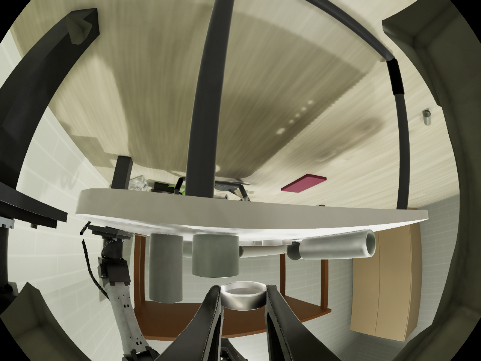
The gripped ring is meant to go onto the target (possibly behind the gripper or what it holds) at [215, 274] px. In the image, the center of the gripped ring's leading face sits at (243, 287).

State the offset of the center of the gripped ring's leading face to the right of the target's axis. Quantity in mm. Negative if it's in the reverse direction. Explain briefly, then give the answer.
Leading end at (243, 287), target at (215, 274)
Gap along the axis ≈ 6.8 mm
Pushed straight on, it lands at (243, 275)
Its miss has a component of 28.2 px right
Scale that way ≈ 1.86 px/mm
Offset = 28.2 / 1.86 = 15.2 mm
So: 15.2
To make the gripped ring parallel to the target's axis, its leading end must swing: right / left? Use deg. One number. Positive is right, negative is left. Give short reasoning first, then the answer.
Leading end at (243, 287)
10 mm back along its center line: (243, 304)
If it were straight, that would be at (243, 304)
The difference has a component of 0.3 px right
At about 1.87 px/mm, that's 0.3 / 1.87 = 0.2 mm
Its tail end leans asin(0.2 / 10) = 1° that way, so its leading end points left
So: 1
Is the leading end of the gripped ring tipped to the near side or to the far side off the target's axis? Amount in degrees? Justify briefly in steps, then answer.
Leading end at (243, 287)
10 mm back along its center line: (243, 304)
If it were straight, that would be at (243, 304)
The difference has a component of 0.6 px to the far side
At about 0.55 px/mm, that's 0.6 / 0.55 = 1.1 mm
Its tail end leans asin(1.1 / 10) = 6° that way, so its leading end points to the near side
So: Near side, 6°
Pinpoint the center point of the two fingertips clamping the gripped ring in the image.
(243, 292)
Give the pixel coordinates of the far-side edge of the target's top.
(216, 271)
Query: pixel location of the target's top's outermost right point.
(239, 274)
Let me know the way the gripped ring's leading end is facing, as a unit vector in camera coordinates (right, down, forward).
[-0.01, -0.97, 0.23]
